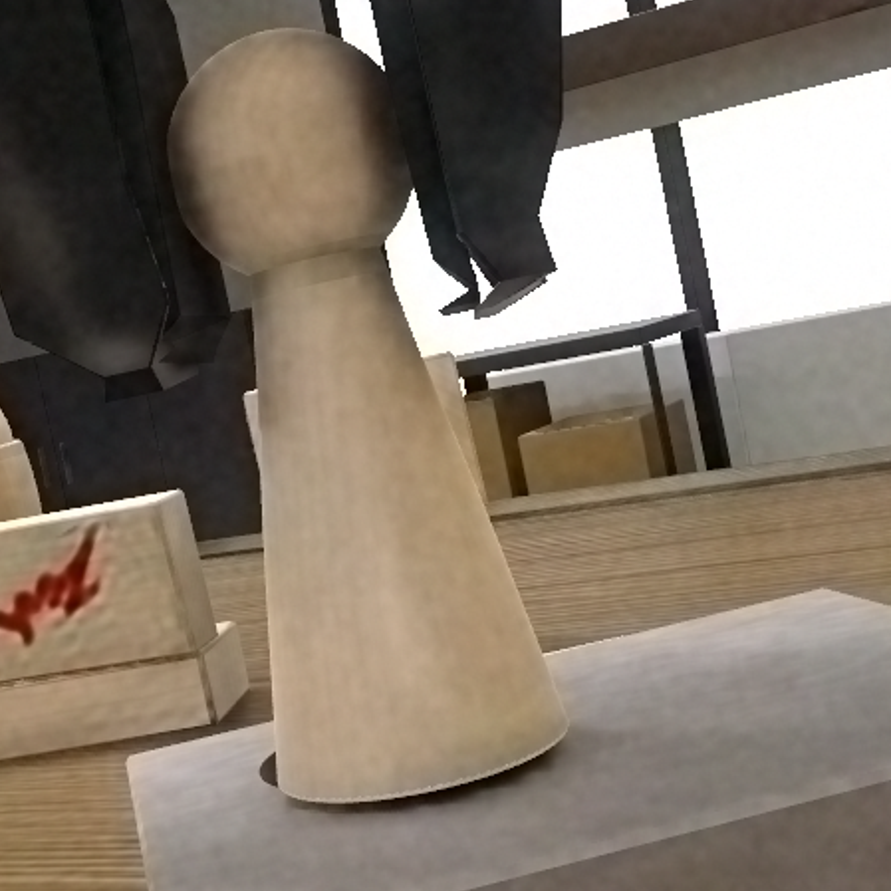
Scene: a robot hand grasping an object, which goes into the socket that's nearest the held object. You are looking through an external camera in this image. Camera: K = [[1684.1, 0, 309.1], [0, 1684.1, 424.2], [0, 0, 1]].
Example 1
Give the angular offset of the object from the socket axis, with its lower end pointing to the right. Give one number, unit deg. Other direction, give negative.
1
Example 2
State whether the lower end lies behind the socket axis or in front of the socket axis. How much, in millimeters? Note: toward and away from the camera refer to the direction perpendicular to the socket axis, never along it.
In front, 8.7 mm
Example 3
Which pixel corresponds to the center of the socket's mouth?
(406, 740)
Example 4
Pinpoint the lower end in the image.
(423, 754)
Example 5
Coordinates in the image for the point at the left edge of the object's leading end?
(278, 785)
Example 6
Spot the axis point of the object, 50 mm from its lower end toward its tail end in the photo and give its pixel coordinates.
(291, 158)
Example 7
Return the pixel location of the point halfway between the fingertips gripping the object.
(332, 345)
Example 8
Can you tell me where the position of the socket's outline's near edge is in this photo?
(414, 780)
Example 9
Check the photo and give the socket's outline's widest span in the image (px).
302 px
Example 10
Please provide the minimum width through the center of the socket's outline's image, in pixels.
75 px
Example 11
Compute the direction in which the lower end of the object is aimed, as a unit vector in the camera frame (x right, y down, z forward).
[0.22, 0.98, 0.04]
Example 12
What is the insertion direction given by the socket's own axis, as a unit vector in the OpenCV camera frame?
[0.20, 0.98, 0.05]
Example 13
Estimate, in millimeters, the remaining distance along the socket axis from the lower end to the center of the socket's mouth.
0.8 mm
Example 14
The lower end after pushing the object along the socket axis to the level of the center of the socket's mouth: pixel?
(425, 763)
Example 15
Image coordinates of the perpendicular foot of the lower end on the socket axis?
(404, 731)
